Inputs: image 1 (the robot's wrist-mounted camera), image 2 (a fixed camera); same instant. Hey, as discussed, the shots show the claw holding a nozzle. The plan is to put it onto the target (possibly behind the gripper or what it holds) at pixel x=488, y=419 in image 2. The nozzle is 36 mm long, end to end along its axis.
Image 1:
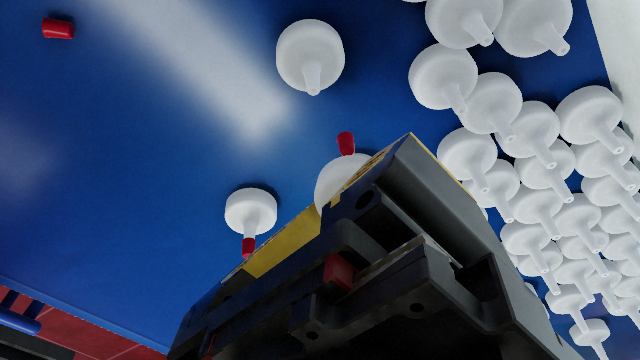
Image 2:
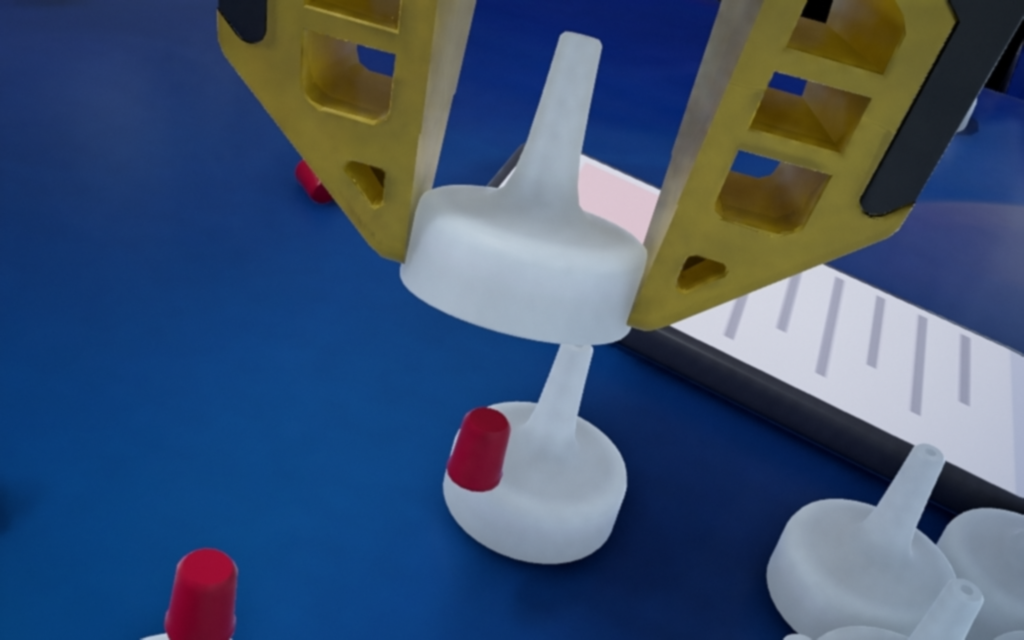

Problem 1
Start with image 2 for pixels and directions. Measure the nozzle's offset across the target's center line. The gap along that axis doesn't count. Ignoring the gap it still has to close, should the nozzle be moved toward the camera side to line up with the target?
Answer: No
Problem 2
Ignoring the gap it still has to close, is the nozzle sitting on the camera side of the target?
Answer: Yes
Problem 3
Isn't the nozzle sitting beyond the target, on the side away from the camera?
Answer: No
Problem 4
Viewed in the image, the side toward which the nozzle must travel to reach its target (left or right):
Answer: Right
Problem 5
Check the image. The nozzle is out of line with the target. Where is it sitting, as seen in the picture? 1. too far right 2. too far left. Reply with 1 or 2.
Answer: 2
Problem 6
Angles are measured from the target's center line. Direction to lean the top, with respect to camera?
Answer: Toward the camera.
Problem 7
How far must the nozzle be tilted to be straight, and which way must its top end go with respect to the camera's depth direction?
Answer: 15 degrees, top end toward the camera
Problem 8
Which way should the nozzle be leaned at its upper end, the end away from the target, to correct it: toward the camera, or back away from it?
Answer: Toward the camera
